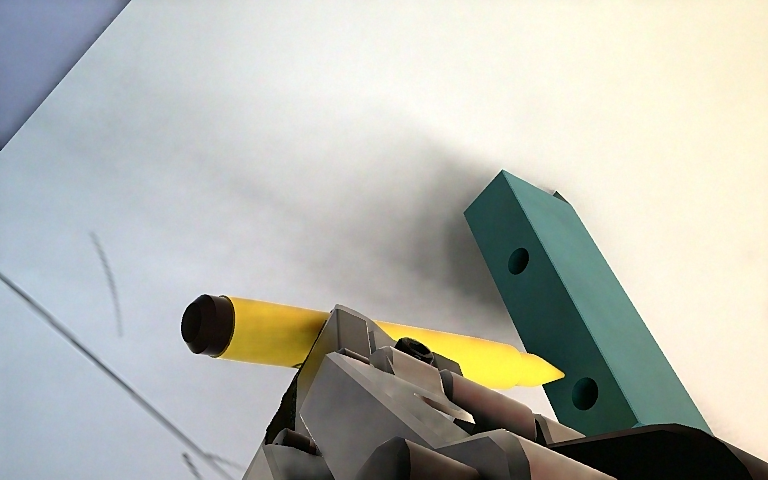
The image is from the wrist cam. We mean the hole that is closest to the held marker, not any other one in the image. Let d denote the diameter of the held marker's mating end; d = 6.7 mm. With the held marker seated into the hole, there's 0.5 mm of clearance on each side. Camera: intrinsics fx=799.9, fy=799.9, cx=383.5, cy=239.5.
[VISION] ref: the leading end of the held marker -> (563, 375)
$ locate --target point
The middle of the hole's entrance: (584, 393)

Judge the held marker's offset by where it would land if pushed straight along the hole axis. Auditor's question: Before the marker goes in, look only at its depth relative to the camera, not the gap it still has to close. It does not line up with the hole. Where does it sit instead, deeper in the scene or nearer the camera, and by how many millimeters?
Deeper in the scene, 5.7 mm
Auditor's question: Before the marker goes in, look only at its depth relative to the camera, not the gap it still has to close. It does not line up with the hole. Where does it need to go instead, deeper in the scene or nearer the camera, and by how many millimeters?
Nearer the camera, 5.7 mm
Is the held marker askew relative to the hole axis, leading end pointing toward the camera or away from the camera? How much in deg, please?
away, 8.1°
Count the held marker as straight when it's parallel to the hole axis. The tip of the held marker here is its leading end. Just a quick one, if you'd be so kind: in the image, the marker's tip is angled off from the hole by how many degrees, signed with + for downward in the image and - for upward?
-6.8°
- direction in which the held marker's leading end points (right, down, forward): [0.74, 0.19, 0.65]
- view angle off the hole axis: 41.3°
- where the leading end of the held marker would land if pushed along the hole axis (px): (570, 377)
